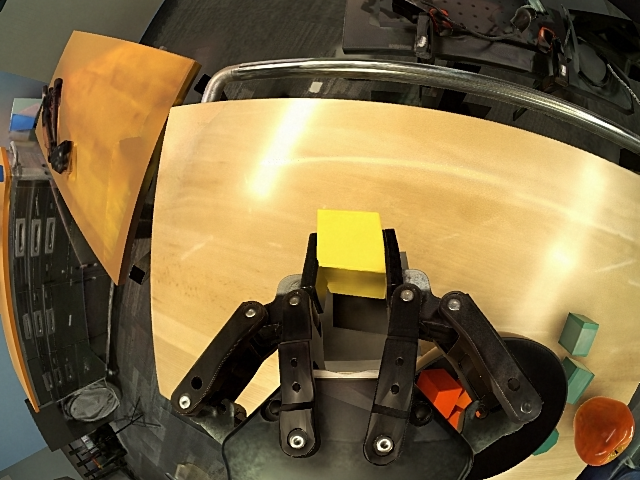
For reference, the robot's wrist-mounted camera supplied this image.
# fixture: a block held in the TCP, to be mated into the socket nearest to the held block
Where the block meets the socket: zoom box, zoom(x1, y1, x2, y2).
zoom(280, 190, 470, 380)
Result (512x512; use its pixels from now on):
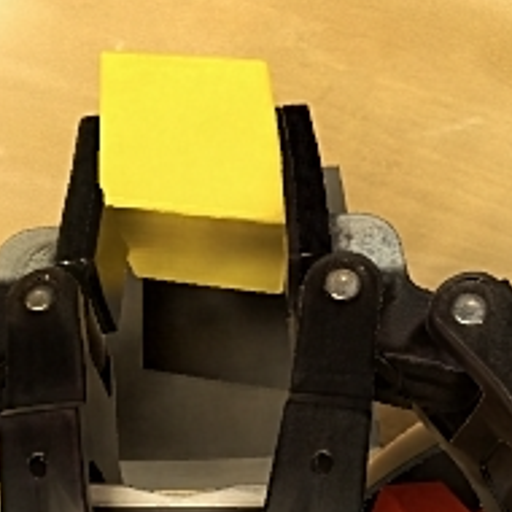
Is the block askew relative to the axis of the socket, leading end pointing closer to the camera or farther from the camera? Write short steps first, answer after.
Leading end at (204, 217)
30 mm back along its center line: (192, 153)
If it were straight, that would be at (206, 135)
The difference has a component of 18.0 px closer to the camera
At about 4.21 px/mm, that's 18.0 / 4.21 = 4.3 mm
Its tail end leans asin(4.3 / 30) = 8° that way, so its leading end points farther from the camera
Answer: Farther
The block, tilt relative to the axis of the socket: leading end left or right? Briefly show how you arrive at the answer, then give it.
Leading end at (204, 217)
30 mm back along its center line: (192, 153)
If it were straight, that would be at (206, 135)
The difference has a component of 12.9 px left
At about 5.26 px/mm, that's 12.9 / 5.26 = 2.5 mm
Its tail end leans asin(2.5 / 30) = 5° that way, so its leading end points right
Answer: Right
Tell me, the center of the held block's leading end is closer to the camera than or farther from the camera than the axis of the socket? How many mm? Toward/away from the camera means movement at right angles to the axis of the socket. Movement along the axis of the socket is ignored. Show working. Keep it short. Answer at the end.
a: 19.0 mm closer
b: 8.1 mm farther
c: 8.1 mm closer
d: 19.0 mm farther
Leading end at (204, 217), socket at (218, 305)
Gap along the axis ≈ 5.7 mm
Pushed straight in, it lands at (204, 230)
Its miss has a component of 75.0 px farther from the camera
Scale that way ≈ 3.95 px/mm
Offset = 75.0 / 3.95 = 19.0 mm
Answer: d
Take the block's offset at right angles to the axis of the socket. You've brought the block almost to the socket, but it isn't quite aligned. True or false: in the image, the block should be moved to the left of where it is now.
False
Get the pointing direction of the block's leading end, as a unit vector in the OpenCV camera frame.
[0.19, 0.49, 0.85]
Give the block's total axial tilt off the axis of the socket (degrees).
9
